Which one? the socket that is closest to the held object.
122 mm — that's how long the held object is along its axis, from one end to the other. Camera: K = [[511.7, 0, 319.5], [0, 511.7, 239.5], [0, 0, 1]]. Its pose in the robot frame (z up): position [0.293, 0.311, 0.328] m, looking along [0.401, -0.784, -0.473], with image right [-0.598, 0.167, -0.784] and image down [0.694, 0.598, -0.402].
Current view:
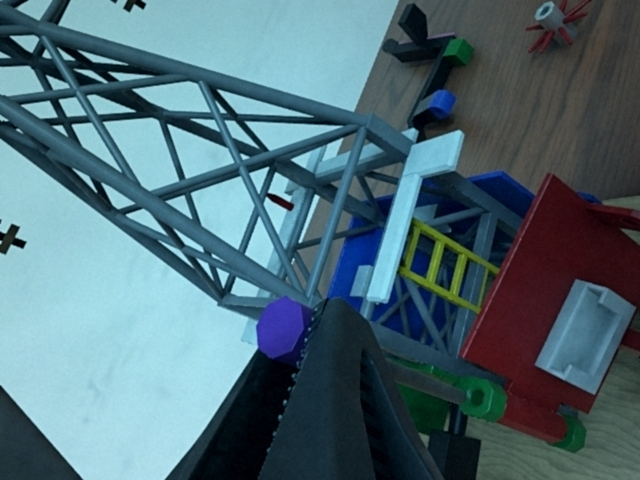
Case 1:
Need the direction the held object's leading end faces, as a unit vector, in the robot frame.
[0.20, -0.25, -0.95]
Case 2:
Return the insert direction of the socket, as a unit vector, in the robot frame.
[0.00, 0.00, -1.00]
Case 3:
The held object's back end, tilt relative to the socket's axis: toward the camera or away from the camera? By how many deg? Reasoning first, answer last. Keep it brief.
If it were straight, the held object would be seen about 41° from end-on
It's seen about 22° from end-on
Its back end leans 41 - 22 = 19° toward the camera, so its leading end points away from the camera
Answer: Toward, 19°
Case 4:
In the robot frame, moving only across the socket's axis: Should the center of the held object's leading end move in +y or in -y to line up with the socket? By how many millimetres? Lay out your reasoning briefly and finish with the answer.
Move down in the image ≈ -2.5 mm, along [0.78, 0.62, 0.00]
Move away from the camera ≈ -1.8 mm, along [0.62, -0.78, 0.00]
y: -2.5 × 0.62 + -1.8 × -0.78 = -0.1 mm
Answer: -y, 0.1 mm
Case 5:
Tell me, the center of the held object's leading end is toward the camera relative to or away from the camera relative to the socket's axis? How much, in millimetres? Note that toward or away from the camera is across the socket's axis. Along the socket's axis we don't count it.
Away, 1.8 mm
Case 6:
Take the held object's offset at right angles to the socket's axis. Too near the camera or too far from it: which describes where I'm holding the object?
Too far from it.
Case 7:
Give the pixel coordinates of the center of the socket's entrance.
(475, 396)
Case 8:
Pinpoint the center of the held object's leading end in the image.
(464, 398)
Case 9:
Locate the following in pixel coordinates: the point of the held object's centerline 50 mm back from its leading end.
(410, 377)
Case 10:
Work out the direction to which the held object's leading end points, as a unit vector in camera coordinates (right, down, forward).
[0.58, 0.37, 0.72]
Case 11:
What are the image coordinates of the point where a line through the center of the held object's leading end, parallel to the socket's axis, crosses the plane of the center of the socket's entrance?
(470, 401)
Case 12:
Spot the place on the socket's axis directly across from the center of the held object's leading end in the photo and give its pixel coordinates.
(469, 394)
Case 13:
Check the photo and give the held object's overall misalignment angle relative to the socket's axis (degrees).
19°
